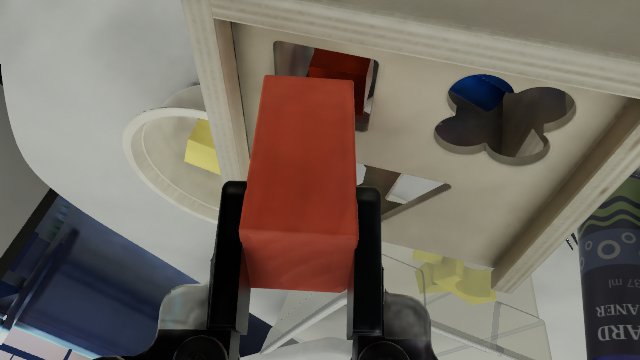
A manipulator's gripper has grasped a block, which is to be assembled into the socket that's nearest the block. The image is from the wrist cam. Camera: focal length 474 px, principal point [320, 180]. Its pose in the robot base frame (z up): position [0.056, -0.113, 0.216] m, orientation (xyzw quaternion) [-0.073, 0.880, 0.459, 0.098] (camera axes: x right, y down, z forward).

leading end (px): [307, 110]
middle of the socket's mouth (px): [323, 89]
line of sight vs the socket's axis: 45.6 deg
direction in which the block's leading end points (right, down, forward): [0.03, -0.76, 0.64]
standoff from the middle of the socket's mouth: 8.4 mm
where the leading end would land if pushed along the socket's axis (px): [313, 93]
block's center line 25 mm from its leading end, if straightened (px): [287, 167]
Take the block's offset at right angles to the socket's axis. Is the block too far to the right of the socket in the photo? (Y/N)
N
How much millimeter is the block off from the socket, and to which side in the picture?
2.8 mm to the left
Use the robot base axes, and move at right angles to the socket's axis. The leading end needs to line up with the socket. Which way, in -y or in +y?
-y
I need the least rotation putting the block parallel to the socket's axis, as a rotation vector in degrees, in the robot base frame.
[-5, 12, 0]
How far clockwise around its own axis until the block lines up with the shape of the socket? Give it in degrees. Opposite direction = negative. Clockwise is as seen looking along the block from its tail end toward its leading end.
0.0
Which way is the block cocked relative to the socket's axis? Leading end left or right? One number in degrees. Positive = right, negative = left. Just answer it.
-10.5
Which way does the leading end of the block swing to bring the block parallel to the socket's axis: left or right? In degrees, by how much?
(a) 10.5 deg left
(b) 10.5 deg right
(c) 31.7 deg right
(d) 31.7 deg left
b
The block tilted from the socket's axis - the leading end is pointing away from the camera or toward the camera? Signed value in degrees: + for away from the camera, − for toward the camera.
7.8
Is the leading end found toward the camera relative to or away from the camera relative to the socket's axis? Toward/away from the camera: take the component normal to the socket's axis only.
away
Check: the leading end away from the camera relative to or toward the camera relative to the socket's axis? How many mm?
3.2 mm away
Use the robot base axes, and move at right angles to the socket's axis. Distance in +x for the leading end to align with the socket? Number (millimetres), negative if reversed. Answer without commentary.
-3.4
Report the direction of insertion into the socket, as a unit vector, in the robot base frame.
[0.00, 0.00, -1.00]
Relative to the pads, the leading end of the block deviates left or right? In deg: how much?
0.5 deg right
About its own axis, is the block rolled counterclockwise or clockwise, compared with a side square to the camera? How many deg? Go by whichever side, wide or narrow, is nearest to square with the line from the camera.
1.2 deg counterclockwise
